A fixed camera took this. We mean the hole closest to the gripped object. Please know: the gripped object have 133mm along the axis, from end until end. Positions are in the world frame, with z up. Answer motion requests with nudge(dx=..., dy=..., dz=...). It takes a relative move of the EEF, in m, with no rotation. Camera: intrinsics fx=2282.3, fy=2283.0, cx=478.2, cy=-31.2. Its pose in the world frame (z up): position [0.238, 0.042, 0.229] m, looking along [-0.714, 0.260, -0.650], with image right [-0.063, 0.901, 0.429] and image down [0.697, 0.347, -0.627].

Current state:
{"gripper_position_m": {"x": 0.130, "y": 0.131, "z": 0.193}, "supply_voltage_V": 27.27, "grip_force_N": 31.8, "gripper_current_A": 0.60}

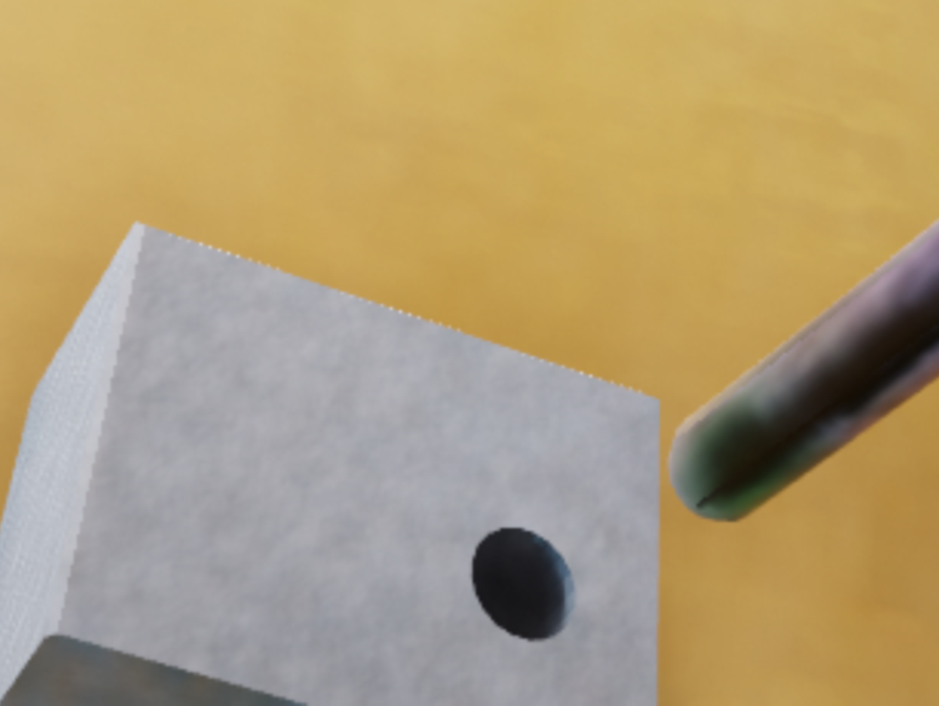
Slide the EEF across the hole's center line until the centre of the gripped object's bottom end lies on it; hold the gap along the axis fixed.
nudge(dx=-0.004, dy=-0.003, dz=0.000)
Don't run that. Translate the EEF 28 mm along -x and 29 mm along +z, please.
nudge(dx=-0.028, dy=0.000, dz=0.029)
